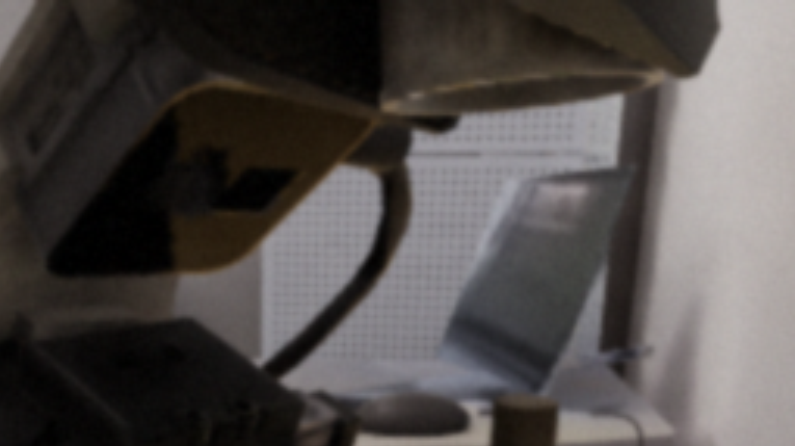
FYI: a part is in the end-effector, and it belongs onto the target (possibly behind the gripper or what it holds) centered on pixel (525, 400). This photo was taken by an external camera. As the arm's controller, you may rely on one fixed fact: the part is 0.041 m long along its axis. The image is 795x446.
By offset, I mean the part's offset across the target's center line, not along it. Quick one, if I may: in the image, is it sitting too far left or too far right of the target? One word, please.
left

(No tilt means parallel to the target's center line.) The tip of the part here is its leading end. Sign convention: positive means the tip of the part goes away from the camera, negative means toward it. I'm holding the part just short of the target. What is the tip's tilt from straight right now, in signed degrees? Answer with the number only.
-5.0

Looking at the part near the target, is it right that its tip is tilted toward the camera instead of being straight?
Yes

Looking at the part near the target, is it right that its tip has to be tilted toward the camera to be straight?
No

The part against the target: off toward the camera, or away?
away

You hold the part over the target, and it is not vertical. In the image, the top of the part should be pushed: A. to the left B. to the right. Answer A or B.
B

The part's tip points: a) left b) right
b

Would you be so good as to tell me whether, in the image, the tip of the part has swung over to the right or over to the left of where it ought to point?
It has swung 5.0° over to the right.
